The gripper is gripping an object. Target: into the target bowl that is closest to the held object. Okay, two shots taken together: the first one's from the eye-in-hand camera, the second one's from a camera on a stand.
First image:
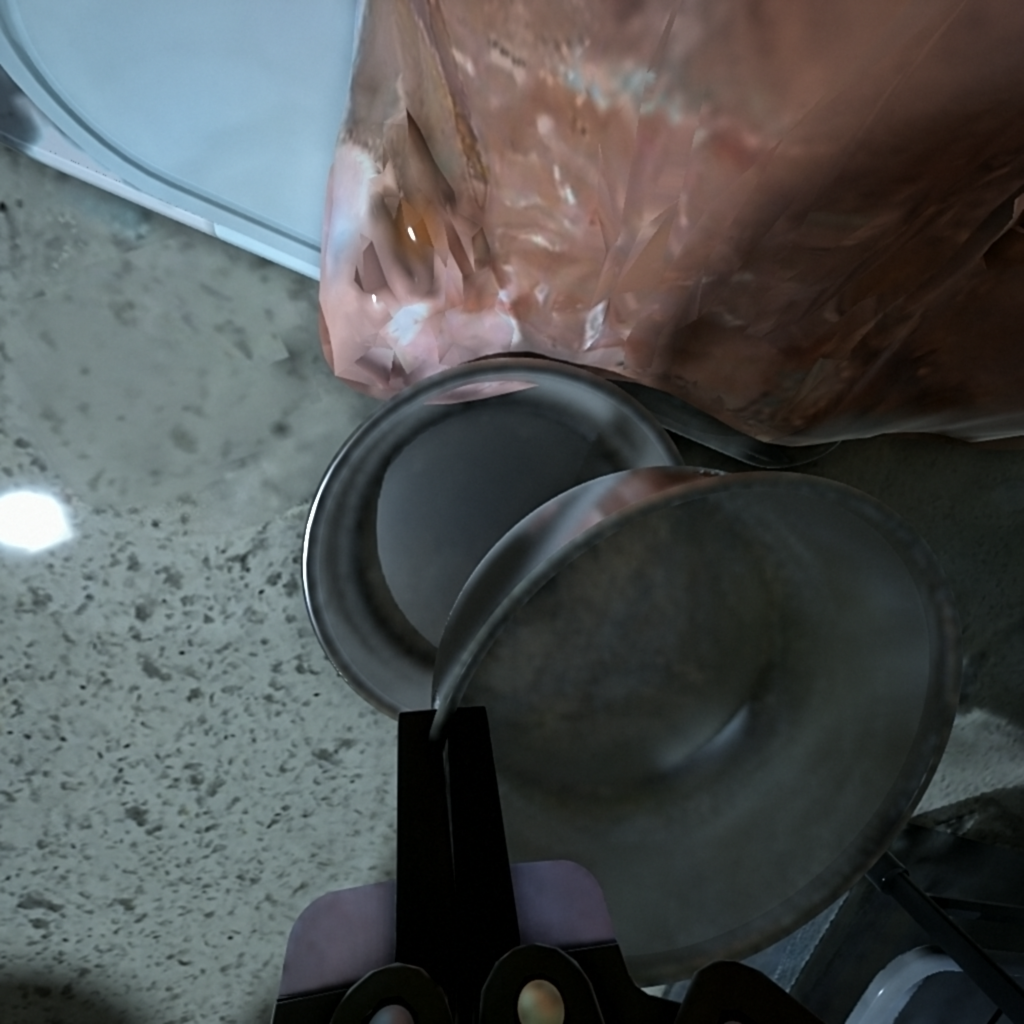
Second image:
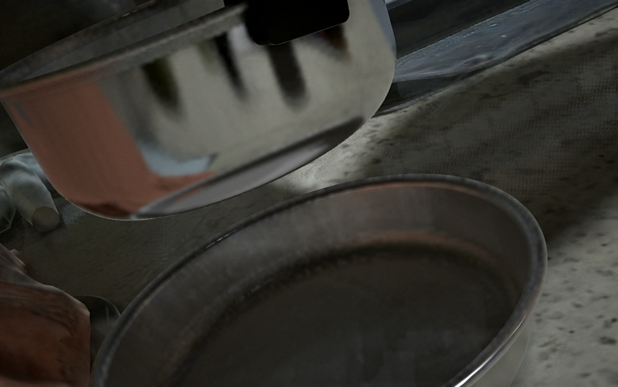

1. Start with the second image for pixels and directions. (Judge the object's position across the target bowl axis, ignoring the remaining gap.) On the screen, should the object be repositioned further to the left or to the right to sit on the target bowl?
It should be repositioned further to the right.

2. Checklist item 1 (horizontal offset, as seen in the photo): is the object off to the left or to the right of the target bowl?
Left

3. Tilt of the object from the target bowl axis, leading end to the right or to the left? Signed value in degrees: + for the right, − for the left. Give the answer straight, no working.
0

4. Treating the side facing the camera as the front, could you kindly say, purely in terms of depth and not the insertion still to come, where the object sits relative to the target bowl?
Behind it

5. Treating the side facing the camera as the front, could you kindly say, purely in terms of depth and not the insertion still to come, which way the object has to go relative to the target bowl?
Toward the front
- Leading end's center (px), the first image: x=624, y=650
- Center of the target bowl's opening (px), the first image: x=517, y=569
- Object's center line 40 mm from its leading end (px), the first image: x=713, y=756
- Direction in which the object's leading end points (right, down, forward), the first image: [-0.22, -0.26, 0.94]
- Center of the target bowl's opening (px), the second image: x=305, y=286
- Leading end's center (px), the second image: x=239, y=142
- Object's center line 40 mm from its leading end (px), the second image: x=183, y=11
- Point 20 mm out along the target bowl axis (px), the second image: x=281, y=227
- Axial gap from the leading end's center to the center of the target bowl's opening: 0.041 m
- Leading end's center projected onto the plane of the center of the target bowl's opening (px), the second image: x=287, y=257
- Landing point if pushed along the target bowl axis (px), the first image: x=574, y=588
